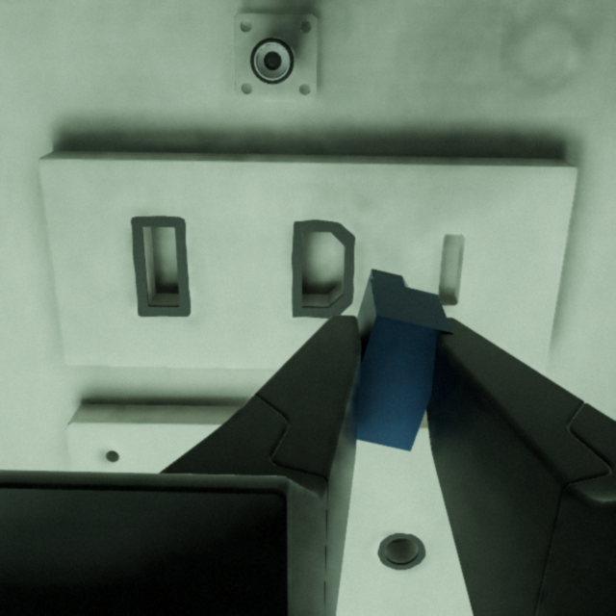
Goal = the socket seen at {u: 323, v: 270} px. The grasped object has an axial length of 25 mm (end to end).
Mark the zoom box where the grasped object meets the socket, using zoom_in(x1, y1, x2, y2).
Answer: zoom_in(220, 220, 530, 530)
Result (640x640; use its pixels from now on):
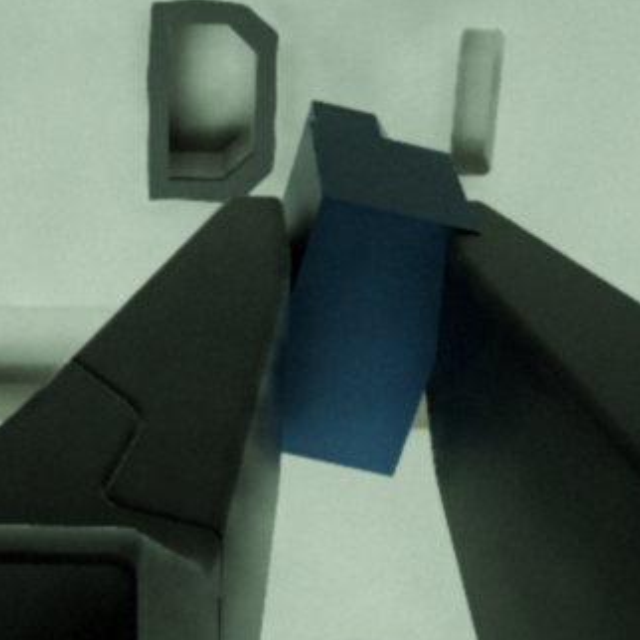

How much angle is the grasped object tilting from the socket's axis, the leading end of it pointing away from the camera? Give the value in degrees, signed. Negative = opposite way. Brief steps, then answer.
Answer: If it were straight, the grasped object would be seen about 24° from end-on
It's seen about 24° from end-on
Its tail end leans 24 - 24 = 0°
Final answer: 0

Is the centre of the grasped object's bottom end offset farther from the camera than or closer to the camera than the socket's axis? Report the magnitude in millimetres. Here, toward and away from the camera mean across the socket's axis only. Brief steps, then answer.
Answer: Leading end at (333, 200), socket at (212, 104)
Gap along the axis ≈ 31.7 mm
Pushed straight in, it lands at (306, 86)
Its miss has a component of 4.0 px closer to the camera
Scale that way ≈ 8.64 px/mm
Offset = 4.0 / 8.64 = 0.5 mm
Final answer: Closer, 0.5 mm

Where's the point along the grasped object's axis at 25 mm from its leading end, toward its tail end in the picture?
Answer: (358, 339)

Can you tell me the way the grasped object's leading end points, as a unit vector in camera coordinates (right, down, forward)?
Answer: [0.03, -0.39, 0.92]

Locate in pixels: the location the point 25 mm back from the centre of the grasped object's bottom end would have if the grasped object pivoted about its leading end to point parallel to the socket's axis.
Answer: (365, 336)

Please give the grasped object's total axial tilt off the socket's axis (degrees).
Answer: 1 degree
